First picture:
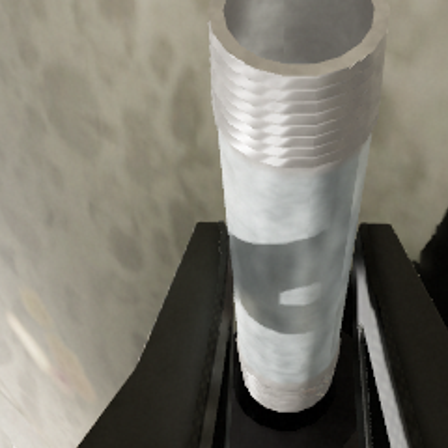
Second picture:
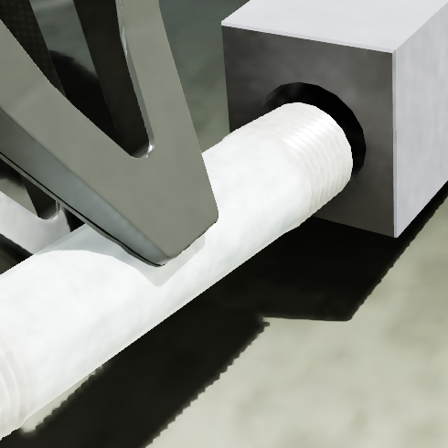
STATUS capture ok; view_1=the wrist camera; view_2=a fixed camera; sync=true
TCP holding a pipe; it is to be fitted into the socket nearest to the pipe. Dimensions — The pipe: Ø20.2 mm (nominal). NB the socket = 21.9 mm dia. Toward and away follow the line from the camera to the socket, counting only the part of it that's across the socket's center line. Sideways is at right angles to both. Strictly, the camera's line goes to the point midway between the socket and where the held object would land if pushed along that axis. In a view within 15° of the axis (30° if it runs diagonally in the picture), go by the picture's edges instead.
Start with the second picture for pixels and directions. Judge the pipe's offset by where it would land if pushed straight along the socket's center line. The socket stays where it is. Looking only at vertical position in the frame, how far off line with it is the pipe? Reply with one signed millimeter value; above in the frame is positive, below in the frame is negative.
-1.5 mm

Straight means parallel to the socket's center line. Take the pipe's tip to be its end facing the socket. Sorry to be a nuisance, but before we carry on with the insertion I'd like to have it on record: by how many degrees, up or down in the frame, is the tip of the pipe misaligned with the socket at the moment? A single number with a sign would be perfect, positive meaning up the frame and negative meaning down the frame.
-6°

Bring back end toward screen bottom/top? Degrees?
Toward screen bottom, 6°
